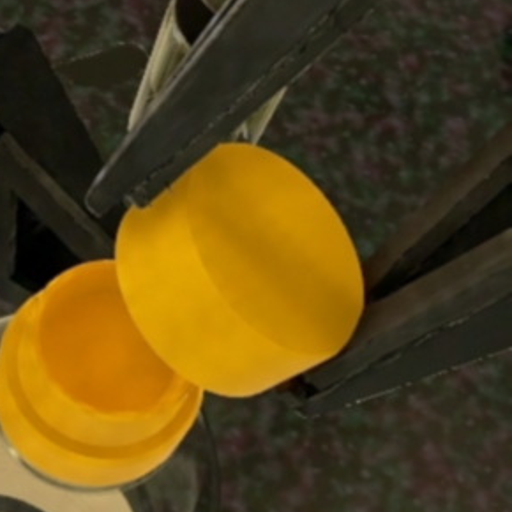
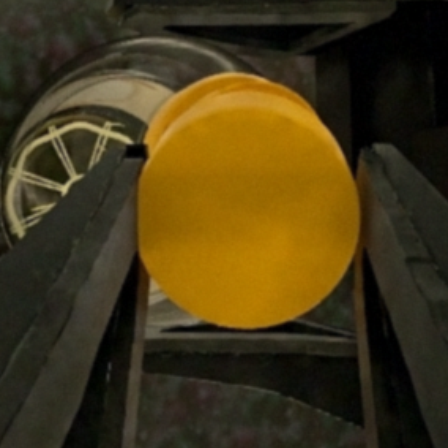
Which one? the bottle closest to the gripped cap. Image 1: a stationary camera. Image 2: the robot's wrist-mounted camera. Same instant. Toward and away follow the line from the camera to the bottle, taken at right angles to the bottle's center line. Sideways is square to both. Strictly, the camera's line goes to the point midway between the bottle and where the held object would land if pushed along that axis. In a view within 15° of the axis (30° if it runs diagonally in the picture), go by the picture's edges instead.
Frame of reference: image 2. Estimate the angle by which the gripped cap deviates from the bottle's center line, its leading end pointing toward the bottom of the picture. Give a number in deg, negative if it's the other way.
-13
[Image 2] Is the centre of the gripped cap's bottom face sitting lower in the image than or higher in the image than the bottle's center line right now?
lower
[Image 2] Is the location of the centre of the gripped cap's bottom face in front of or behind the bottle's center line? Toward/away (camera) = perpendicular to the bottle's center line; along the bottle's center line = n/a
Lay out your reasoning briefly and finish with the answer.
Image 2: leading end at [247, 193], bottle at [261, 155]
Image 1: leading end at [206, 291], bottle at [116, 336]
Let g be the gap along the axis, d the offset away from image 2's camera, and s the offset downward in image 2
s ≈ 5.2 mm
In image 2 it looks -3.0 mm out along the axis: 0.34 g + 0.94 d - 0.06 s = -3.0
In image 1 it looks 10.0 mm out along the axis: 0.46 g + 0.03 d + 0.89 s = 10.0
Solving: g = 12.2 mm, d = -7.3 mm
Answer: in front
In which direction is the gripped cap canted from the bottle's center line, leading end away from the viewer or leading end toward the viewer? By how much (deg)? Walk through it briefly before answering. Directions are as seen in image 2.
Leading end at [247, 193]
10 mm back along its center line: [246, 214]
If it were straight, that would be at [272, 190]
The difference has a component of 27.0 px toward the viewer
At about 7.36 px/mm, that's 27.0 / 7.36 = 3.7 mm
Its back end leans asin(3.7 / 10) = 22° that way, so its leading end points away from the viewer
Answer: 22 deg away
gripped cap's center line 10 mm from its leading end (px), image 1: [263, 254]
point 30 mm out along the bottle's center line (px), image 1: [171, 222]
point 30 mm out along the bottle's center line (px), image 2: [342, 136]
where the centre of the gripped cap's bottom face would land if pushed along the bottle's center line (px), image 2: [222, 195]
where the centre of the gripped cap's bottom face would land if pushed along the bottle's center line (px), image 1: [180, 331]
